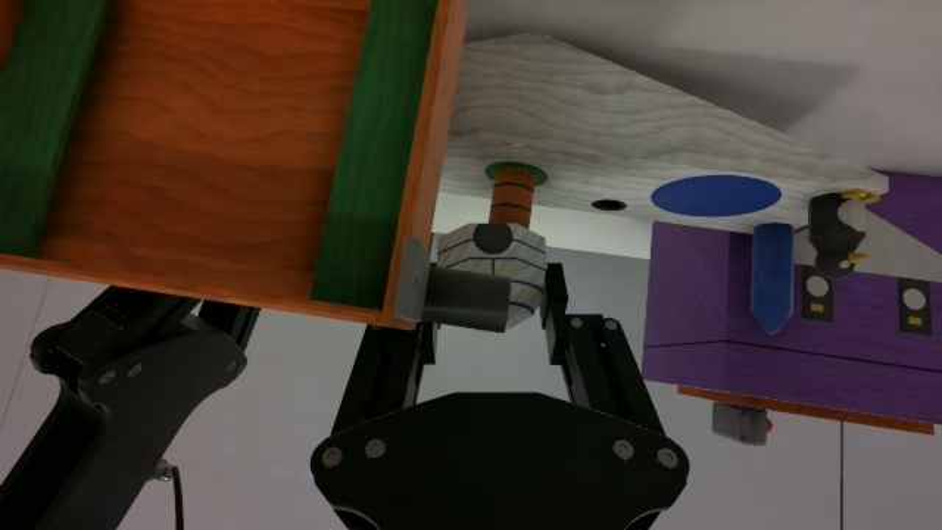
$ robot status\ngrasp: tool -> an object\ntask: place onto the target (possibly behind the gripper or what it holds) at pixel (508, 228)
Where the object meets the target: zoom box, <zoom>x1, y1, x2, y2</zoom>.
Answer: <zoom>400, 170, 550, 320</zoom>
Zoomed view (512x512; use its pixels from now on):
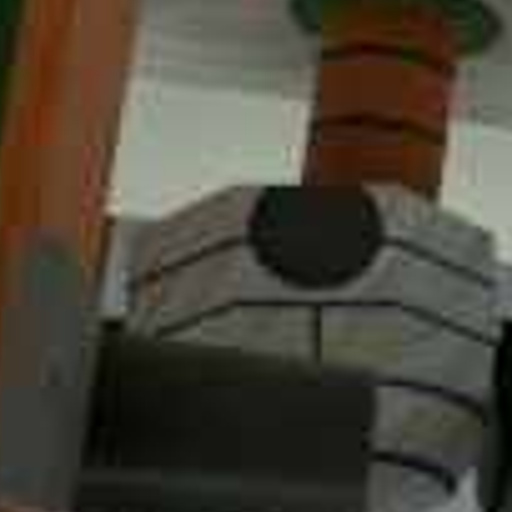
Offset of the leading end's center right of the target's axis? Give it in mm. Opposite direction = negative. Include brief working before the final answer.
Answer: Leading end at (308, 263), target at (368, 201)
Gap along the axis ≈ 7.6 mm
Pushed straight on, it lands at (318, 196)
Its miss has a component of 50.7 px left
Scale that way ≈ 9.19 px/mm
Offset = 50.7 / 9.19 = 5.5 mm
Answer: -5.5
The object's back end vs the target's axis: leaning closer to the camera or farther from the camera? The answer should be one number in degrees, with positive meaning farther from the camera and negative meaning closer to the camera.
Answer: -11
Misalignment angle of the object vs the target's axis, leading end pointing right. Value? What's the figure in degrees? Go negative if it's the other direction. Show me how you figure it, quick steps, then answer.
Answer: Leading end at (308, 263)
10 mm back along its center line: (309, 349)
If it were straight, that would be at (295, 353)
The difference has a component of 13.8 px right
At about 9.39 px/mm, that's 13.8 / 9.39 = 1.5 mm
Its back end leans asin(1.5 / 10) = 9° that way, so its leading end points left
Answer: -9
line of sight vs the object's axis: 65°
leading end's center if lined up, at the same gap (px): (359, 269)
